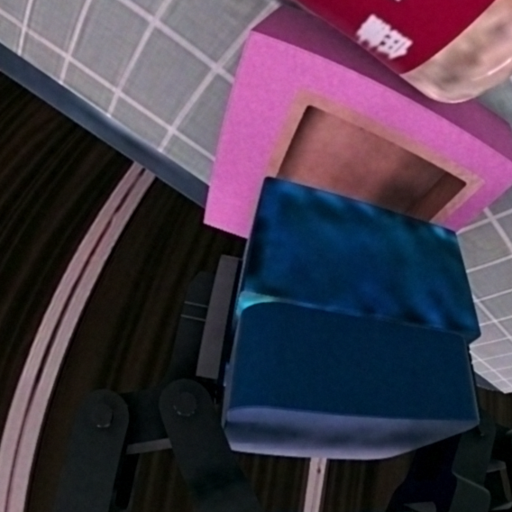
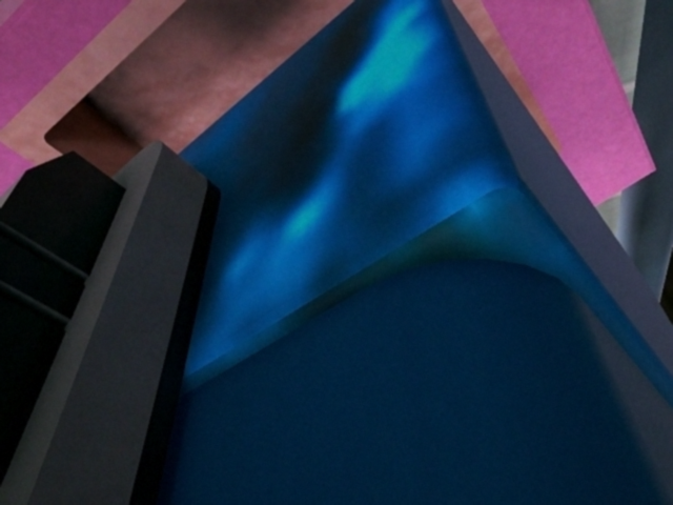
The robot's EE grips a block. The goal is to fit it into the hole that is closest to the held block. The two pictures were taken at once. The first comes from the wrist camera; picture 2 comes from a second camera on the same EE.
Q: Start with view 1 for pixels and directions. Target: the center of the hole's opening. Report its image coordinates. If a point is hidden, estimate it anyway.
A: (353, 199)
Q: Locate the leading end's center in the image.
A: (333, 265)
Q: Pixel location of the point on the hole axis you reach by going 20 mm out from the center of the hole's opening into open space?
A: (347, 235)
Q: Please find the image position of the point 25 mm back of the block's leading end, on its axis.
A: (333, 327)
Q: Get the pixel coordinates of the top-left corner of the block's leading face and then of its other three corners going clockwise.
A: (264, 174), (457, 231), (376, 321), (235, 295)
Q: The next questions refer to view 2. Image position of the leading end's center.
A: (362, 275)
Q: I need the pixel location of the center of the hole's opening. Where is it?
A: (310, 145)
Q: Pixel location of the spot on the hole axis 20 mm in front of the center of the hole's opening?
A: (328, 211)
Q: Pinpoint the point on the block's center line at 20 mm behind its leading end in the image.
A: (371, 390)
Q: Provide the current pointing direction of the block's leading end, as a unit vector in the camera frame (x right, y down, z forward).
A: [-0.02, -0.67, 0.74]
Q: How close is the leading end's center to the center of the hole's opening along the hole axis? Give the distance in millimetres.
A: 34.1 mm
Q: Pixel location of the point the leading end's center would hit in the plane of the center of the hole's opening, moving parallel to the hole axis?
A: (325, 149)
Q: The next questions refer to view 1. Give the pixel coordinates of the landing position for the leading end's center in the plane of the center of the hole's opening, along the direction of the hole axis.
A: (346, 199)
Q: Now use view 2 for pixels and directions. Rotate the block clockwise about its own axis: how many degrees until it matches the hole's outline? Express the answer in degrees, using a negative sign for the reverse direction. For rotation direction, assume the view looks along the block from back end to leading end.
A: 3
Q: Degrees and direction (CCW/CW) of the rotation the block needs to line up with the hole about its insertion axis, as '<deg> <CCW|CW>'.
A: 3 CW
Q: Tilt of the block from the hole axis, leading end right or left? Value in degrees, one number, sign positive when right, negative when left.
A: 9
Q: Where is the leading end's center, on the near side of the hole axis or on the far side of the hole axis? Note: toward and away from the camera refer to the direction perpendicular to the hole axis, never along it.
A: Far side
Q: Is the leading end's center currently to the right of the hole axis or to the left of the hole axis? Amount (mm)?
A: Right, 2.4 mm
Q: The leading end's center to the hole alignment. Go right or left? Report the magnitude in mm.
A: Left, 2.4 mm
